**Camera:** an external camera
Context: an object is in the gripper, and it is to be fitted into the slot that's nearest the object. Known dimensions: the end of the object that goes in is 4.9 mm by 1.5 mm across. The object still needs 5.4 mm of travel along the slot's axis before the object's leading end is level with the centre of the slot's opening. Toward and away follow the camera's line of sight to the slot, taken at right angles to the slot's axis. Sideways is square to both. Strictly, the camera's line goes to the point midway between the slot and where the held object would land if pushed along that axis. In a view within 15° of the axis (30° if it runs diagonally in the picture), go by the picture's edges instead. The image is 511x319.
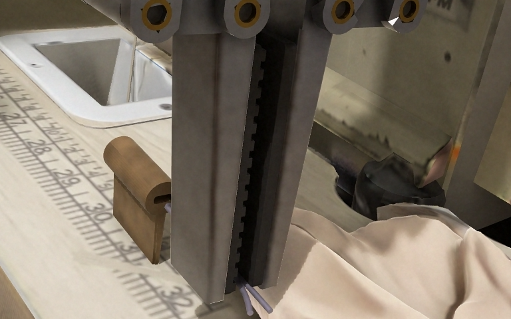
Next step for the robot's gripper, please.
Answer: Roll the object 8 degrees counterclockwise, as seen from its rear end. Move the object 1.8 mm farther from the camera. Then push it straight in.

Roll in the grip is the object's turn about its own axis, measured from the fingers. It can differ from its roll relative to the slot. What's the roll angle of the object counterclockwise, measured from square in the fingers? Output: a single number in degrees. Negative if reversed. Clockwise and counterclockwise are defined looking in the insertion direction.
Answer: -6

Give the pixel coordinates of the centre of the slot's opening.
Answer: (162, 198)

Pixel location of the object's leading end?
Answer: (169, 203)

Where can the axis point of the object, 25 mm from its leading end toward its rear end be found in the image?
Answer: (213, 252)

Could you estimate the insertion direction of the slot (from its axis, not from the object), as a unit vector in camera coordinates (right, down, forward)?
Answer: [-0.55, -0.46, 0.70]

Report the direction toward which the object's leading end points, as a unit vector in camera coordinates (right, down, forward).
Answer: [-0.55, -0.47, 0.69]

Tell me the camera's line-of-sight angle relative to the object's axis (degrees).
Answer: 44

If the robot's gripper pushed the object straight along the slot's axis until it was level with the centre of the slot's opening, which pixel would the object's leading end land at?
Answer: (160, 194)

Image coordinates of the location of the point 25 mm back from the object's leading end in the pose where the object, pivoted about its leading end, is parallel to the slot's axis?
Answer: (213, 251)

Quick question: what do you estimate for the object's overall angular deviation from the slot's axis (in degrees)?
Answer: 1
